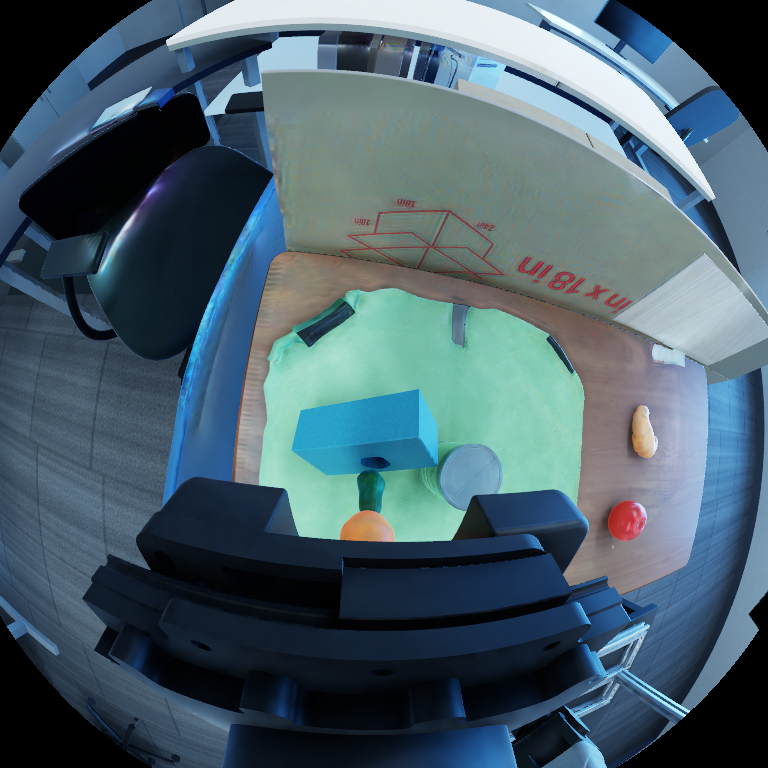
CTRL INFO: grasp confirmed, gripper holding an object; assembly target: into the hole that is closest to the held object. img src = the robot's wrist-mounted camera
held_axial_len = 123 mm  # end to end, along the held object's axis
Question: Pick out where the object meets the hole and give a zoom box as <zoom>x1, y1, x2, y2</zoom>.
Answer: <zoom>310, 420, 440, 550</zoom>
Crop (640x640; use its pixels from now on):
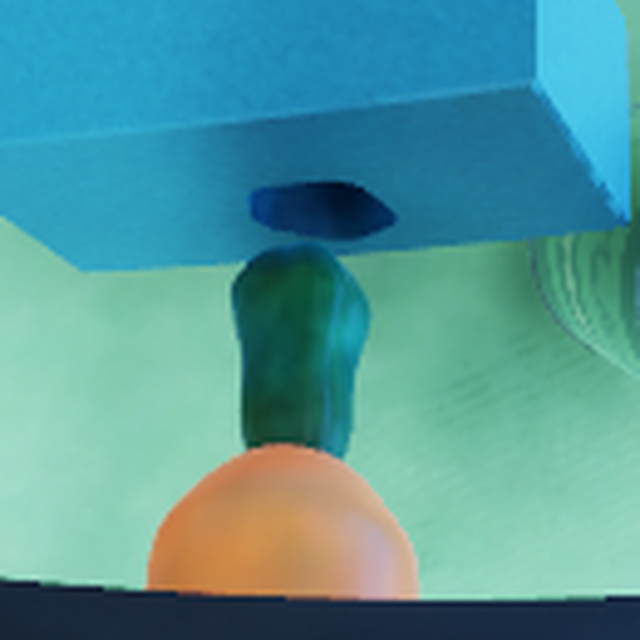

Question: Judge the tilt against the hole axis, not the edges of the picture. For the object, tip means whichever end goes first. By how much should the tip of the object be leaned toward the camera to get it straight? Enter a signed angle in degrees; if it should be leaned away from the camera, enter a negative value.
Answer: 18°

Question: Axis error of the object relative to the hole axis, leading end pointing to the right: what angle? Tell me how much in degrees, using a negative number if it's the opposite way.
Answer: -2

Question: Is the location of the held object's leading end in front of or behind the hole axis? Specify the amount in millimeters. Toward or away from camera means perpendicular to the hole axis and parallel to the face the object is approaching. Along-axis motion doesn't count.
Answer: behind, 6.4 mm

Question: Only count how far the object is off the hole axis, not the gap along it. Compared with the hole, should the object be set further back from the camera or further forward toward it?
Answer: Further forward
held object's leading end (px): [301, 263]
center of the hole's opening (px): [321, 211]
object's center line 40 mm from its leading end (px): [286, 541]
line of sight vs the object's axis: 52°
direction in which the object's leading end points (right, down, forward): [0.01, -0.57, 0.82]
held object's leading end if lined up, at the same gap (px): [318, 246]
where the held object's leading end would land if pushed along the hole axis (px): [304, 228]
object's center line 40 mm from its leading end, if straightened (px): [273, 574]
